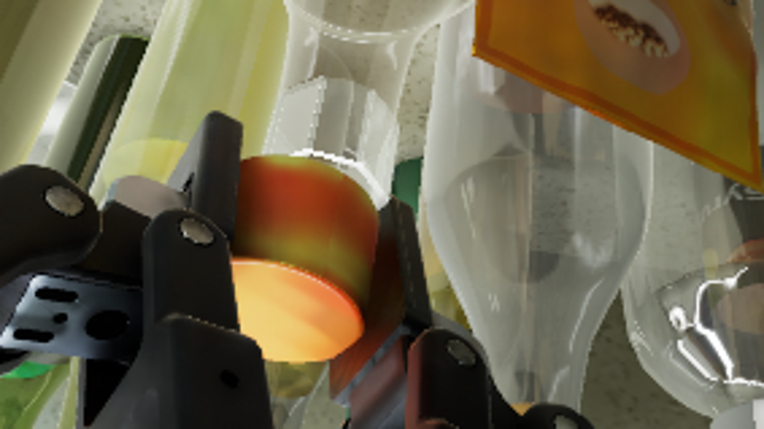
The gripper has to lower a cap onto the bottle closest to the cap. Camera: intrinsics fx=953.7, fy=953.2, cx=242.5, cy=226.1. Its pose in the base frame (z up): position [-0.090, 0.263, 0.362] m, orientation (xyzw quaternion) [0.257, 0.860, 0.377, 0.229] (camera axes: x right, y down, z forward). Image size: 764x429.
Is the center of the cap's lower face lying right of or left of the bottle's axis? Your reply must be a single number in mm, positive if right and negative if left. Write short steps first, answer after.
Leading end at [294, 209], bottle at [318, 197]
Gap along the axis ≈ 5.4 mm
Pushed straight on, it lands at [299, 186]
Its miss has a component of 21.2 px left
Scale that way ≈ 5.49 px/mm
Offset = 21.2 / 5.49 = 3.9 mm
So: -3.9

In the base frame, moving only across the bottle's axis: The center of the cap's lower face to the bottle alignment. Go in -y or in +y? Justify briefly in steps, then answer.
Move right ≈ 3.9 mm, along [-0.72, 0.69, 0.00]
Move away from the camera ≈ 1.7 mm, along [0.69, 0.72, 0.00]
y: 3.9 × 0.69 + 1.7 × 0.72 = 3.9 mm
So: +y

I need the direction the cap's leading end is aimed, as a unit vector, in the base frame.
[-0.04, -0.02, -1.00]

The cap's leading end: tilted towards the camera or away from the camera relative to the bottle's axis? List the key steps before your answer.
Leading end at [294, 209]
20 mm back along its center line: [271, 302]
If it were straight, that would be at [274, 300]
The difference has a component of 2.5 px away from the camera
At about 3.35 px/mm, that's 2.5 / 3.35 = 0.7 mm
Its tail end leans asin(0.7 / 20) = 2° that way, so its leading end points towards the camera
So: Towards

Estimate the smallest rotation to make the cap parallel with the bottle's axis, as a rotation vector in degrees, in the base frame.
[1, -2, 0]

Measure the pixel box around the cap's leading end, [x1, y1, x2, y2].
[210, 151, 379, 259]

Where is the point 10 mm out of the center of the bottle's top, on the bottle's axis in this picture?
[310, 239]

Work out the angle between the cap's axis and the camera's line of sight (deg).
53°

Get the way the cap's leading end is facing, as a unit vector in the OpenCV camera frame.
[0.22, -0.78, 0.58]

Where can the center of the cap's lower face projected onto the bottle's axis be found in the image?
[314, 219]
